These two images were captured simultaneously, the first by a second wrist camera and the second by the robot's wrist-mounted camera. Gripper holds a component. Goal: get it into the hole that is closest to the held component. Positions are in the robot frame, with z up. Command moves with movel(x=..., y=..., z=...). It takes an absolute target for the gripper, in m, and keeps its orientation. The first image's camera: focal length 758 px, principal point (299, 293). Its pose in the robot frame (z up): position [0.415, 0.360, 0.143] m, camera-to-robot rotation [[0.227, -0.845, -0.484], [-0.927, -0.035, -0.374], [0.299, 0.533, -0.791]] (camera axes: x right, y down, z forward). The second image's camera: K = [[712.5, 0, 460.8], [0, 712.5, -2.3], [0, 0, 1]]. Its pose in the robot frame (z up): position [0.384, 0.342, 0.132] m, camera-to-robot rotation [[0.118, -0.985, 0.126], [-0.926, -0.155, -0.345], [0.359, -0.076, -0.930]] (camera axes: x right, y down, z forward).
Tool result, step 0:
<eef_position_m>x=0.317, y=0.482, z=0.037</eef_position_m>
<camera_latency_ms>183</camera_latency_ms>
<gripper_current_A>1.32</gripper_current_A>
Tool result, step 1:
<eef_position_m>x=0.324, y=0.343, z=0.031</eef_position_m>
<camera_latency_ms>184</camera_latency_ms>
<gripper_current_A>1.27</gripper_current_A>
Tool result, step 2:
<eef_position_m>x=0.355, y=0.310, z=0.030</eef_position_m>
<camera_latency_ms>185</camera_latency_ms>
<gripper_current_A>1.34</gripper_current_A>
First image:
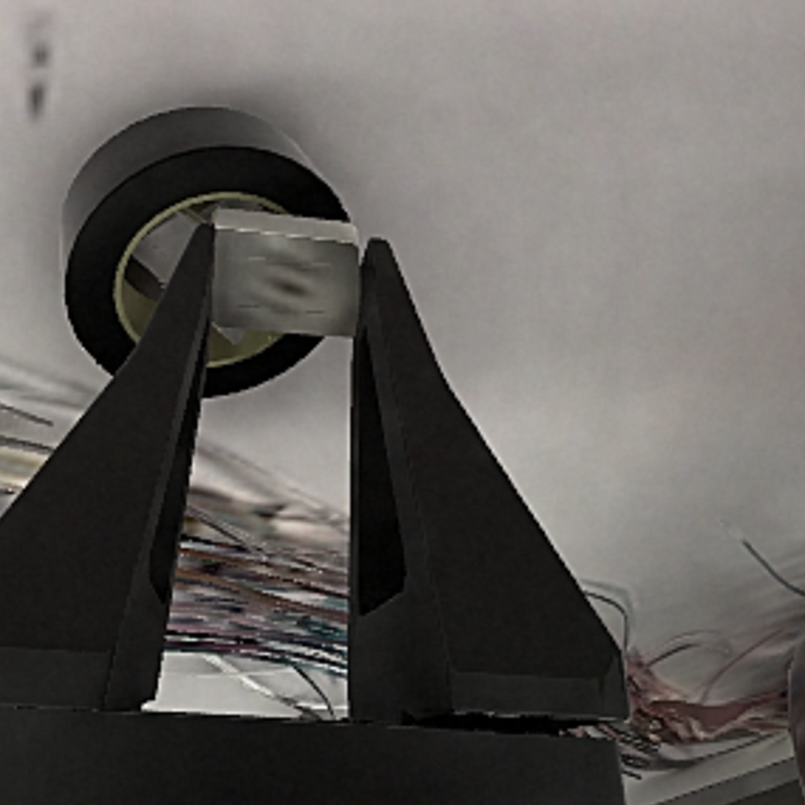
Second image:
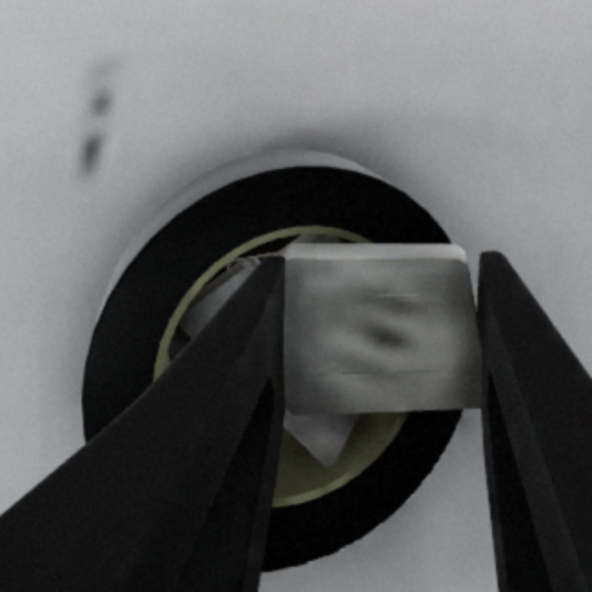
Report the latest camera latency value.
185 ms
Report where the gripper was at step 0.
x=0.317, y=0.482, z=0.037
